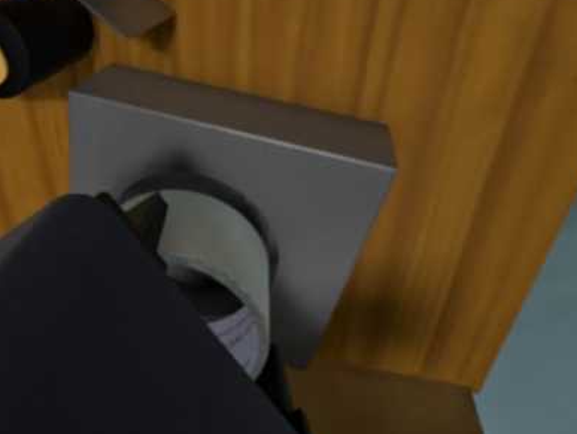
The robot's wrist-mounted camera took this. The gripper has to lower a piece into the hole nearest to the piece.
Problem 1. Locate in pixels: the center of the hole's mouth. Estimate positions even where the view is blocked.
(189, 251)

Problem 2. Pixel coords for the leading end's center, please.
(180, 266)

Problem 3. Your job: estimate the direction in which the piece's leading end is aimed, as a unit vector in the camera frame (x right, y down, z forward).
[0.15, -0.50, 0.85]

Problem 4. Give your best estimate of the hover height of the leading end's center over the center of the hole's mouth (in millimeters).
11.9

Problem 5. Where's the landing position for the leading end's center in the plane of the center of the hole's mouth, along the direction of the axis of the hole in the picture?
(187, 251)

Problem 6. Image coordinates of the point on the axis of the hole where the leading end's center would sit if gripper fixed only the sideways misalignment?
(182, 265)

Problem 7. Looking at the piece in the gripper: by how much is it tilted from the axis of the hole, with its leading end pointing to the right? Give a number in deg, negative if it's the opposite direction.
-6

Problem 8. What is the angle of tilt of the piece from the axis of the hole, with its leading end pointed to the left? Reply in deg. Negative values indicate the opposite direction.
6

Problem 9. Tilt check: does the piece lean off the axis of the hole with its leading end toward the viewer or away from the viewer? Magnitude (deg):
5° away
